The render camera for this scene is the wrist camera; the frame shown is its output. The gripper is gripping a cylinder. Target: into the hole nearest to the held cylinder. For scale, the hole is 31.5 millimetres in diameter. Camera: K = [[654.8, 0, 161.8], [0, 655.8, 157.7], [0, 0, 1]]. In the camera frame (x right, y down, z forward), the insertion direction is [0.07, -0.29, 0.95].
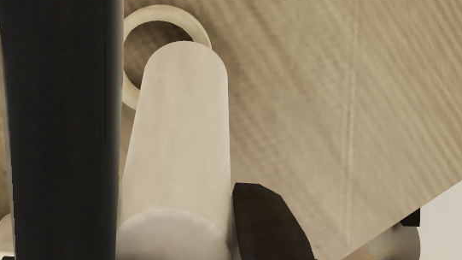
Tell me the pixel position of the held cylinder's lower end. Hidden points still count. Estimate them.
(185, 79)

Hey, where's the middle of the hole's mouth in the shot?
(158, 63)

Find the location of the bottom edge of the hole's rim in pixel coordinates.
(158, 105)

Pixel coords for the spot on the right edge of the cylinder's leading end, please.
(227, 80)

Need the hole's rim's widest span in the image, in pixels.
86

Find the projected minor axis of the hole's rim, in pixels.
83

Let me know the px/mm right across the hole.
2.6

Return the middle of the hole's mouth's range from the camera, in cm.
25.2 cm

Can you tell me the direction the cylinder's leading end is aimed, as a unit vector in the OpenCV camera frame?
[0.09, -0.57, 0.82]

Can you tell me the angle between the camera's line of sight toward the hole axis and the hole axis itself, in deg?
10

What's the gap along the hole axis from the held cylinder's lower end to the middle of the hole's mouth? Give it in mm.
Can't tell exactly from nearly end-on: about 12 to 38 mm. A look from the side would settle it.

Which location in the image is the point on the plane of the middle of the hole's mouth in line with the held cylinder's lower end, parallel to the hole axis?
(187, 69)

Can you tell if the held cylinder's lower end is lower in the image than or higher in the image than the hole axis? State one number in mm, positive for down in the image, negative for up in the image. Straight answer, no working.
2.3

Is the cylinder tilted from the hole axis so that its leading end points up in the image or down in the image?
Up

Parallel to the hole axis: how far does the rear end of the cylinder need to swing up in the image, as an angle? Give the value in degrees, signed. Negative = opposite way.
17

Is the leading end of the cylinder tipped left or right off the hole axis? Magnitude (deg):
1° right

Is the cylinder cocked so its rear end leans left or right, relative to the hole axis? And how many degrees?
1° left

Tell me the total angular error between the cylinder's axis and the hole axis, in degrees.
18
